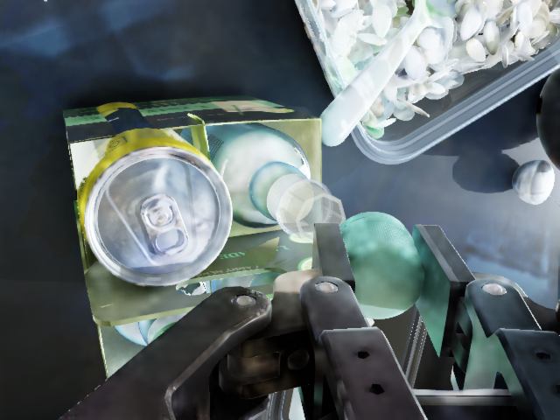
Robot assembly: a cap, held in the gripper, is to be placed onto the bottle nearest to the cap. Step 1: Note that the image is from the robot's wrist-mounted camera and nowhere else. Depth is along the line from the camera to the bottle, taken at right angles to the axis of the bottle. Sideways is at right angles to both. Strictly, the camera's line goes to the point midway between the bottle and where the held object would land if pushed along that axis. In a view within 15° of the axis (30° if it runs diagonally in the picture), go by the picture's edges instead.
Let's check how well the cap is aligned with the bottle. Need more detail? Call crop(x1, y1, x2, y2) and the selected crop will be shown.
crop(270, 110, 480, 320)
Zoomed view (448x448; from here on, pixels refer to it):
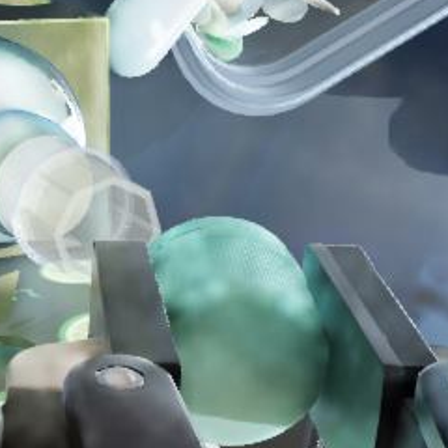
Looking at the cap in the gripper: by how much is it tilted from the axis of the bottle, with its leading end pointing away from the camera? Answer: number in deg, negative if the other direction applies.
12
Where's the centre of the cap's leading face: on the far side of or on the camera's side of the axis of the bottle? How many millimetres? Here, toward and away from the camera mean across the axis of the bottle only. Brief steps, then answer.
Leading end at (212, 292), bottle at (108, 233)
Gap along the axis ≈ 38.4 mm
Pushed straight on, it lands at (102, 219)
Its miss has a component of 12.8 px towards the camera
Scale that way ≈ 4.95 px/mm
Offset = 12.8 / 4.95 = 2.6 mm
=> camera's side, 2.6 mm
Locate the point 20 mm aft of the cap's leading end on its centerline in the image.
(235, 366)
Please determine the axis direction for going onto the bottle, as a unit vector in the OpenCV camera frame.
[-0.36, -0.27, 0.89]
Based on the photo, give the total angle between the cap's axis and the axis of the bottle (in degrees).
22°
